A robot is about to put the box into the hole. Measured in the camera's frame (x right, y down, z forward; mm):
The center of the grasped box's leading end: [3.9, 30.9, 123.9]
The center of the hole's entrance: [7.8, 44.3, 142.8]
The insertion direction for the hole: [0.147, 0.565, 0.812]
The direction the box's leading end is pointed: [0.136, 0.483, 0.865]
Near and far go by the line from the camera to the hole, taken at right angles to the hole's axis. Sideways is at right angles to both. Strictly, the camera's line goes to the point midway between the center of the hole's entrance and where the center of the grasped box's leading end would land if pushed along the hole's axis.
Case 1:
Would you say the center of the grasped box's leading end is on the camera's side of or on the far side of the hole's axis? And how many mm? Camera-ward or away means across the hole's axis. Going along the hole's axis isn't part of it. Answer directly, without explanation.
Far side, 0.4 mm

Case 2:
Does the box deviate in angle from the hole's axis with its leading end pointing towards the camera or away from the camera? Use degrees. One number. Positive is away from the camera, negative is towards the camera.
+5

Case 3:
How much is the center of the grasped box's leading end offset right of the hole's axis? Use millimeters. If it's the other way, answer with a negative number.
-0.4
